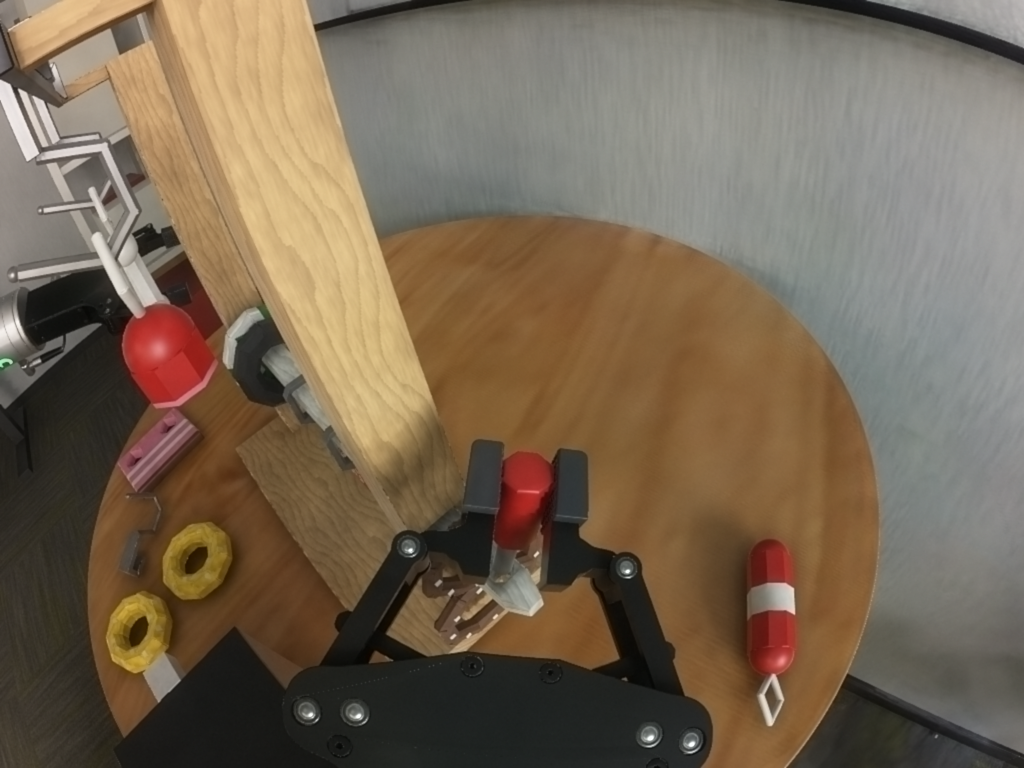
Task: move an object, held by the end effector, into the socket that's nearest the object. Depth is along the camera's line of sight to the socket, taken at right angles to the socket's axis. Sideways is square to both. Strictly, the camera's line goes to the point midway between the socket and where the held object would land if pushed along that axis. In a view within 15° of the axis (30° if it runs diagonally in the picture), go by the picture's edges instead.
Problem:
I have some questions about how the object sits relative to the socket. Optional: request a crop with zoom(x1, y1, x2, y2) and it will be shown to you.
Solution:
zoom(440, 500, 540, 600)
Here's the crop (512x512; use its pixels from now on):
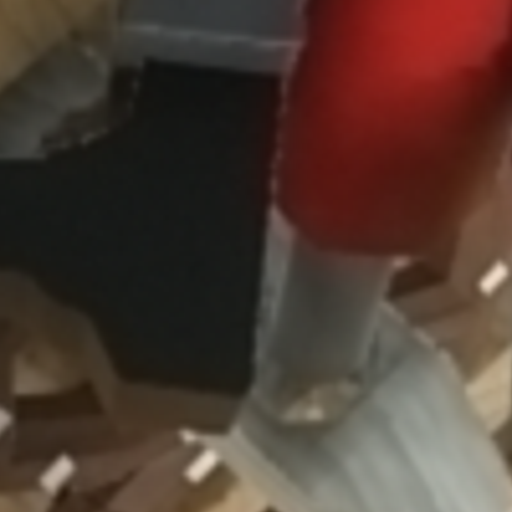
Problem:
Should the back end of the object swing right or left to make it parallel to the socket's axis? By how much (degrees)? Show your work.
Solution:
Bottom at [309, 368]
30 mm back along its center line: [375, 131]
If it were straight, that would be at [219, 141]
The difference has a component of 149.4 px right
At about 18.44 px/mm, that's 149.4 / 18.44 = 8.1 mm
Its back end leans asin(8.1 / 30) = 16° that way, so its bottom points left
Answer: left, 16°
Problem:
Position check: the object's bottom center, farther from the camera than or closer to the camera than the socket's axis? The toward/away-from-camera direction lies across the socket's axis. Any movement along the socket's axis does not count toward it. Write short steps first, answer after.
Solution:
Bottom at [309, 368], socket at [305, 361]
Gap along the axis ≈ 1.3 mm
Pushed straight in, it lands at [312, 376]
Its miss has a component of 16.3 px closer to the camera
Scale that way ≈ 13.82 px/mm
Offset = 16.3 / 13.82 = 1.2 mm
Answer: closer
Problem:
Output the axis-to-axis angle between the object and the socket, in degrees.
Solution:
16°
